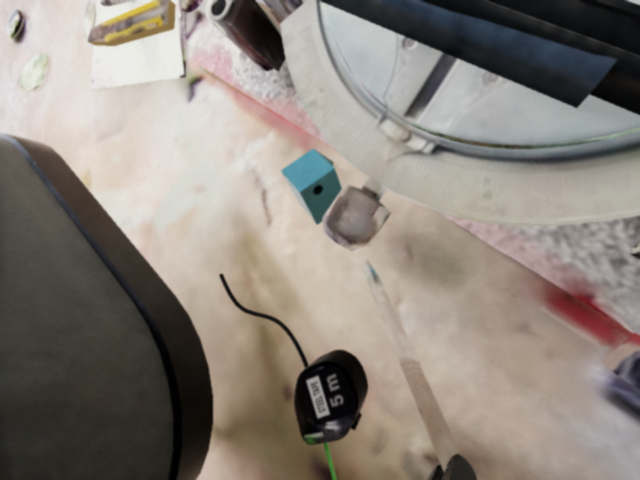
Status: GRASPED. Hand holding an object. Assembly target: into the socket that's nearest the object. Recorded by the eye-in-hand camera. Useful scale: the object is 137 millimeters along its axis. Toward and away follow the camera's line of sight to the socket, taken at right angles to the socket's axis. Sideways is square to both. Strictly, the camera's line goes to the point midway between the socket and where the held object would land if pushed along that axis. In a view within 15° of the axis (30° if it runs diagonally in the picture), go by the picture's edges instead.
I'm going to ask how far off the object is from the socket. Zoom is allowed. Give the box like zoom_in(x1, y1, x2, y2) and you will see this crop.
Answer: zoom_in(260, 160, 420, 320)
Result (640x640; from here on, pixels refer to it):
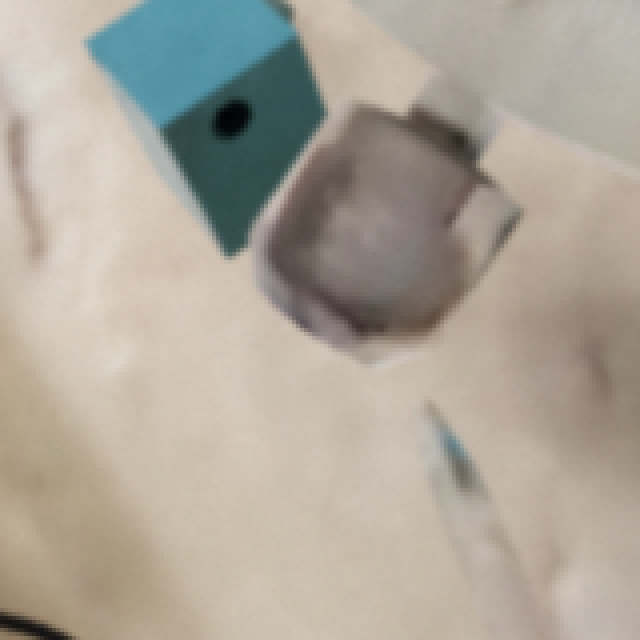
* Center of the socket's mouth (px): (231, 120)
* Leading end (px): (423, 408)
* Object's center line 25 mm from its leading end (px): (464, 504)
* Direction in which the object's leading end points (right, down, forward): [-0.14, -0.54, 0.83]
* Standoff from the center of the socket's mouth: 80.7 mm
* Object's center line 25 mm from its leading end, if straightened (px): (514, 511)
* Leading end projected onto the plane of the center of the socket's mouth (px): (202, 157)
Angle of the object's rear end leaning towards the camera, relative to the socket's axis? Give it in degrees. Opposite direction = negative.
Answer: 22
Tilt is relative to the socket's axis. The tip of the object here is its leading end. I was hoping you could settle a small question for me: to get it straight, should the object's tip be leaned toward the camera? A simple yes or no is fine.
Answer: Yes
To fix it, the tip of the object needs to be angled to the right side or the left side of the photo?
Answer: It needs to be angled to the left side.
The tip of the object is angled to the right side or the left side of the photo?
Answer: It is angled to the right side.
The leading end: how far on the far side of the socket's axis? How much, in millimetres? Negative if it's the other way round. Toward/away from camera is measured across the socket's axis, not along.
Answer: 2.2
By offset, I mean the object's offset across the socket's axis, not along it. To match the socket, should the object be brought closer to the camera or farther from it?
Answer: Closer
